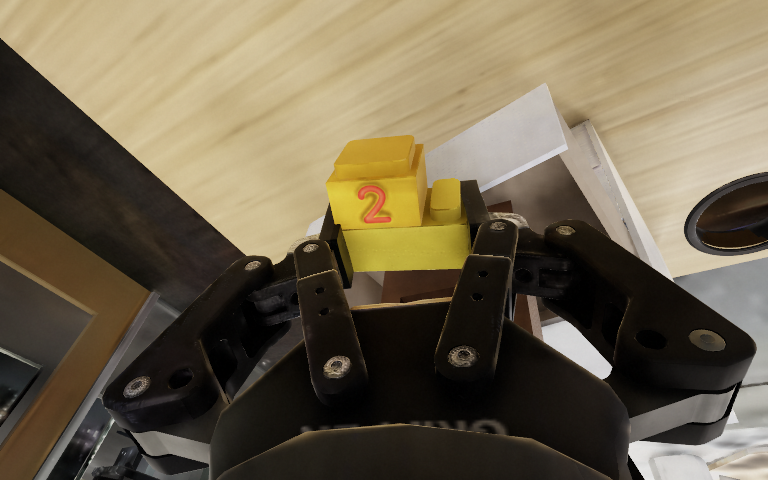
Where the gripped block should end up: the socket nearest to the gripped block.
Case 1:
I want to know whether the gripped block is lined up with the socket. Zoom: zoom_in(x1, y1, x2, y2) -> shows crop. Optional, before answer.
zoom_in(260, 100, 570, 410)
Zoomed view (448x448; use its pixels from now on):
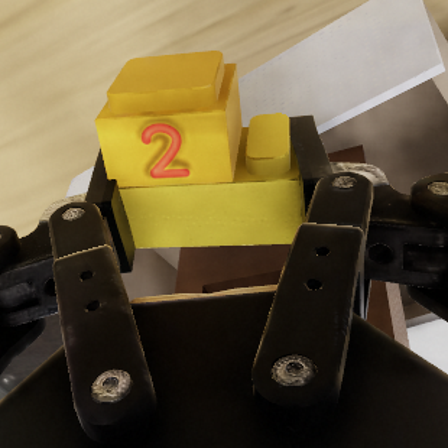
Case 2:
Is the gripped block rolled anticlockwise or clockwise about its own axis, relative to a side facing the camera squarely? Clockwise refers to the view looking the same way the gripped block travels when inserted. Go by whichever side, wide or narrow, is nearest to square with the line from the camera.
clockwise
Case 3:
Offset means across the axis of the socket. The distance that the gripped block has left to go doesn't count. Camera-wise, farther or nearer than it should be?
Farther
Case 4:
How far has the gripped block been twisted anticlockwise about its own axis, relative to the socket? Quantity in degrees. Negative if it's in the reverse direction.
1
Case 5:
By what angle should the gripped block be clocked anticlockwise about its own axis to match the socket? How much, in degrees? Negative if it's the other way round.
-1
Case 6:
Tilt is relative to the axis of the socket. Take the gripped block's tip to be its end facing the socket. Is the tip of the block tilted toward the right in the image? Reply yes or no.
no
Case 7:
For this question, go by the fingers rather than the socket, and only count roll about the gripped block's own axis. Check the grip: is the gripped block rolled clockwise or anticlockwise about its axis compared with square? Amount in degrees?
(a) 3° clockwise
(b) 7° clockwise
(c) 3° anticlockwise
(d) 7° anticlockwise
b
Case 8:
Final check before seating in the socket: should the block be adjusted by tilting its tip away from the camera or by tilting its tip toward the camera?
It should be adjusted by tilting its tip 6° away from the camera.
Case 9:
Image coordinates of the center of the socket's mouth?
[269, 313]
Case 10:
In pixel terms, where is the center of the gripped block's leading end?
[217, 213]
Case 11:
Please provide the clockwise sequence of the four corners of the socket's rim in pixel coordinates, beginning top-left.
[202, 285], [342, 258], [352, 349], [193, 371]
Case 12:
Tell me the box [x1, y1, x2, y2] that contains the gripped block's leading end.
[124, 181, 303, 249]
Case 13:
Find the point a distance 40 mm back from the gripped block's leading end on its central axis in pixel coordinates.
[199, 79]
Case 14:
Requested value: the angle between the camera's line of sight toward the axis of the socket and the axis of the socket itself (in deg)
39°
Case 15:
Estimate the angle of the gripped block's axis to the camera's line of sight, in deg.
58°
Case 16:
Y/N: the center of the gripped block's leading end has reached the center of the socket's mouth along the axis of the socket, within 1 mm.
no
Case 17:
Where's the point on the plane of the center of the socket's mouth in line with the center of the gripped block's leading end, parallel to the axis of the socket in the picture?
[267, 301]
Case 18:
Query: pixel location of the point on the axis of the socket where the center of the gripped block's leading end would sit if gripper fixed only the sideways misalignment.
[218, 225]
